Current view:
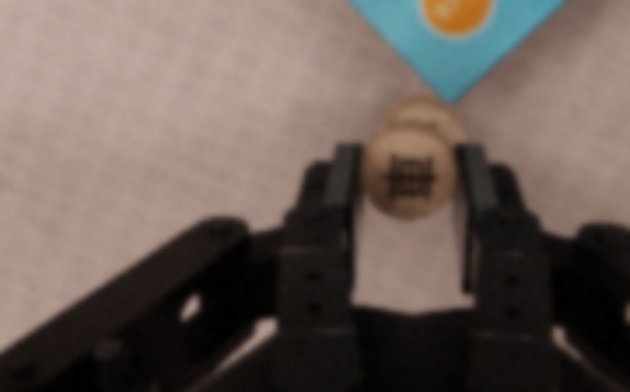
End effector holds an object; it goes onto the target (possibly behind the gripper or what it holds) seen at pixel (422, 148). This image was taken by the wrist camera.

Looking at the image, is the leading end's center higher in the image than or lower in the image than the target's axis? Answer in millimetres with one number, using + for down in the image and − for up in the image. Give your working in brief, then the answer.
Leading end at [408, 162], target at [422, 148]
Gap along the axis ≈ 16.6 mm
Pushed straight on, it lands at [408, 147]
Its miss has a component of 0.7 px up in the image
Scale that way ≈ 3.43 px/mm
Offset = 0.7 / 3.43 = 0.2 mm
Final answer: -0.2
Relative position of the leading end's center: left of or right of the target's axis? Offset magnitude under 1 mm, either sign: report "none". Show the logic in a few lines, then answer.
Leading end at [408, 162], target at [422, 148]
Gap along the axis ≈ 16.6 mm
Pushed straight on, it lands at [408, 147]
Its miss has a component of 13.4 px left
Scale that way ≈ 3.55 px/mm
Offset = 13.4 / 3.55 = 3.8 mm
Final answer: left
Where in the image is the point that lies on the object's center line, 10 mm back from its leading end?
[408, 176]
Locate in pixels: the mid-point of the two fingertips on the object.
[408, 189]
